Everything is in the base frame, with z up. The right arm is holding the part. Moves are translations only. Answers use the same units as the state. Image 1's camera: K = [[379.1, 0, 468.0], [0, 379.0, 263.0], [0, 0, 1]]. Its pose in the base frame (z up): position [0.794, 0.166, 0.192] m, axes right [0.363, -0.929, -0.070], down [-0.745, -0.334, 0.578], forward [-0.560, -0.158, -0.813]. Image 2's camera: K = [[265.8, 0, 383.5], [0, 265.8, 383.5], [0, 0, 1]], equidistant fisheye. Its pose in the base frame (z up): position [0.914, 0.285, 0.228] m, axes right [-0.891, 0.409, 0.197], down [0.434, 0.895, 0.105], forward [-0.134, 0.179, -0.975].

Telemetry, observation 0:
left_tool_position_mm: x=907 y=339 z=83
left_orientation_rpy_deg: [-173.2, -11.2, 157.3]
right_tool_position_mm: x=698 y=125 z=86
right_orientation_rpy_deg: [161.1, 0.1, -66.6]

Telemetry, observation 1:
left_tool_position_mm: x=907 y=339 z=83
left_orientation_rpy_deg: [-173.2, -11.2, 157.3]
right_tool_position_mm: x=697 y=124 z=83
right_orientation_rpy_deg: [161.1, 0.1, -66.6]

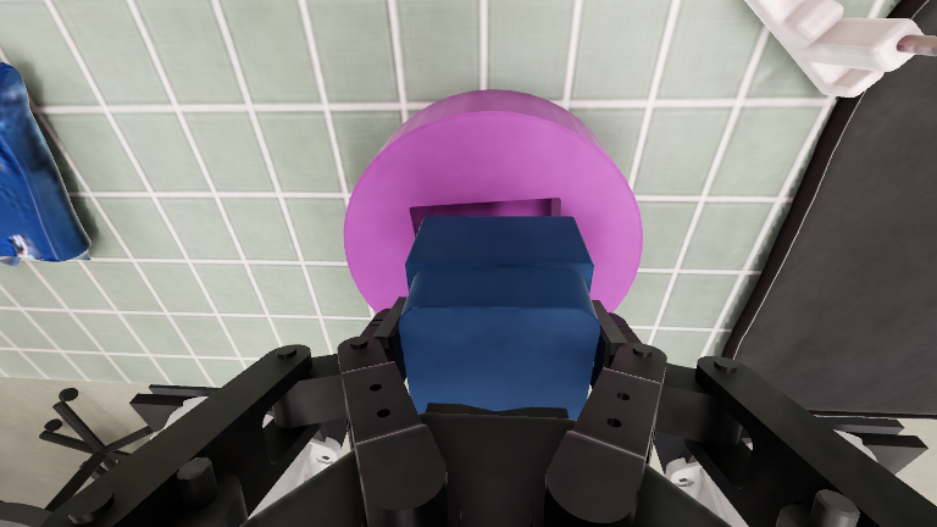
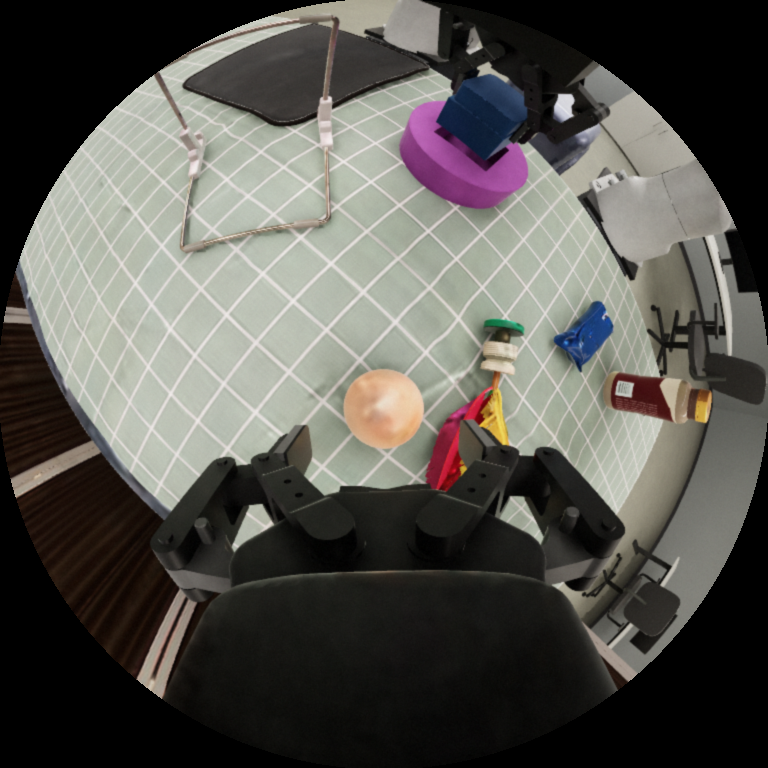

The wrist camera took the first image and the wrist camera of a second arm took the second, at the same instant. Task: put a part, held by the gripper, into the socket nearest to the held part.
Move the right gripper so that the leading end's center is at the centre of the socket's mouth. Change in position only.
x=-2 y=4 z=-12
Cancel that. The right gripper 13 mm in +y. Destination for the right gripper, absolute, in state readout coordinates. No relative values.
x=697 y=137 z=83
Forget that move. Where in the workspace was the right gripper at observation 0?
x=698 y=125 z=86
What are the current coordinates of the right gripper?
x=697 y=124 z=83
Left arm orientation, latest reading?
[-173.2, -11.2, 157.3]
